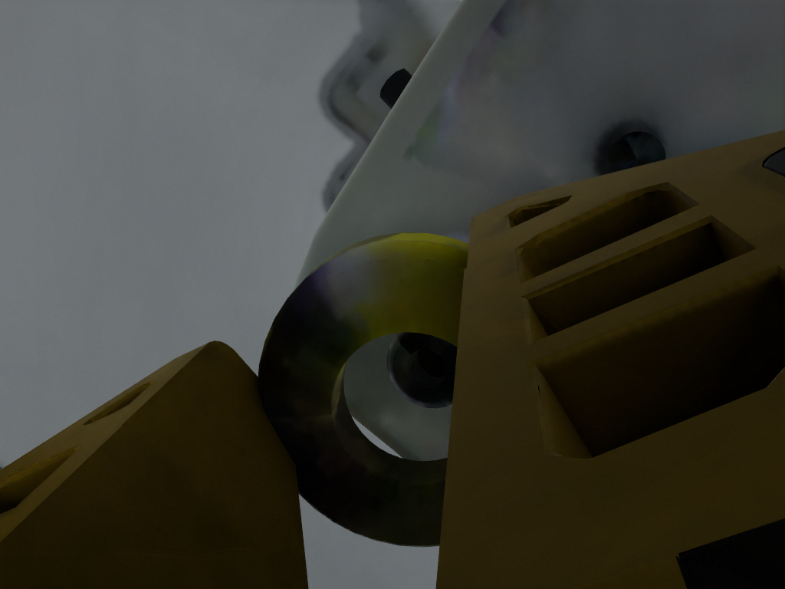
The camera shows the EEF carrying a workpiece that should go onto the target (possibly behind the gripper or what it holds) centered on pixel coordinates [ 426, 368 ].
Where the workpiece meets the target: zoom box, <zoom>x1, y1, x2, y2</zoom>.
<zoom>230, 119, 700, 589</zoom>
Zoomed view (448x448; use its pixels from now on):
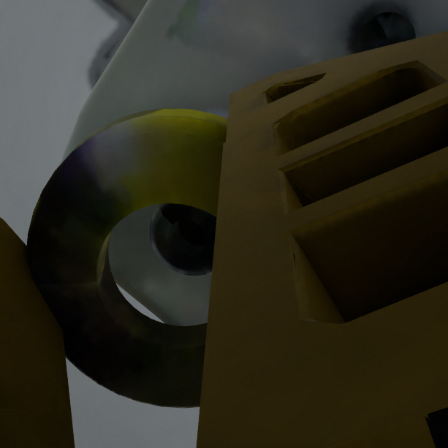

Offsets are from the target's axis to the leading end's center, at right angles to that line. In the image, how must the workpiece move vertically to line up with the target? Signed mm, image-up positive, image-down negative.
-1.6 mm

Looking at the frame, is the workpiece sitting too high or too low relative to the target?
Too high

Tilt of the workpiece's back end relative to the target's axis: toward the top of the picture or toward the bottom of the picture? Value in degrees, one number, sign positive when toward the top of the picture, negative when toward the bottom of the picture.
-8.9

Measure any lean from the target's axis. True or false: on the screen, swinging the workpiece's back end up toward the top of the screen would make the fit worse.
False
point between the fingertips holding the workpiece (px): (136, 193)
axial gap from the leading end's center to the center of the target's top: 15.3 mm
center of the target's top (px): (187, 237)

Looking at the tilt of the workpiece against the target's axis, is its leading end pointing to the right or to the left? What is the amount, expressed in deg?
left, 4.9°

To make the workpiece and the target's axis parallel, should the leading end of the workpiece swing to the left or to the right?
right
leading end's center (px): (176, 257)
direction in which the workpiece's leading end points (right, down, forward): [0.14, -0.32, 0.94]

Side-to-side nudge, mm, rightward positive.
-1.6 mm
